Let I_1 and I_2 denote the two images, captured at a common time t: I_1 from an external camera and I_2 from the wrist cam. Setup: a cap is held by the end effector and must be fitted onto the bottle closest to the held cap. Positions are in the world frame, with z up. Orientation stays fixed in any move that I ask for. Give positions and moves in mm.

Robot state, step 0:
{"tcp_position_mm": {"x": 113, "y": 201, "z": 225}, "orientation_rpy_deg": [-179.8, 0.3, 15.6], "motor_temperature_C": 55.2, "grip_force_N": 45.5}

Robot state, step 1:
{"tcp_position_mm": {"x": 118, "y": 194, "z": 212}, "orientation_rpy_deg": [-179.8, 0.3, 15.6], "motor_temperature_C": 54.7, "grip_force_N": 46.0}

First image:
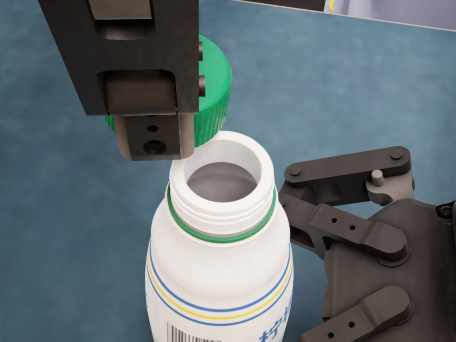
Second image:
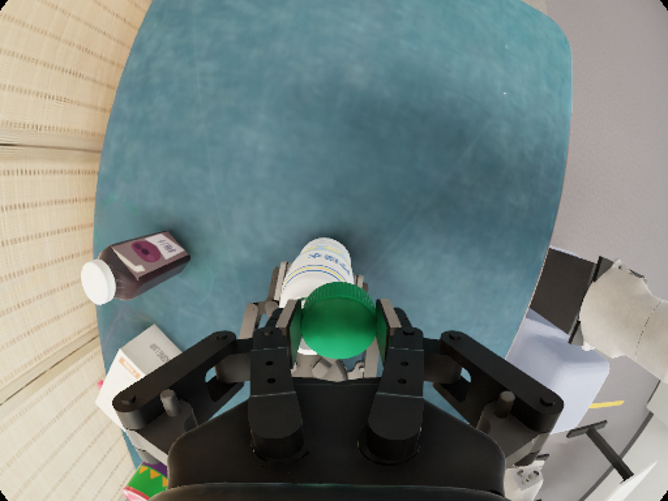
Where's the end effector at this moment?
{"x": 118, "y": 194, "z": 212}
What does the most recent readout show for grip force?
46.0 N
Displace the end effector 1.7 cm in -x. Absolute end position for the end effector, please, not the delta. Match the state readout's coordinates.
{"x": 101, "y": 194, "z": 212}
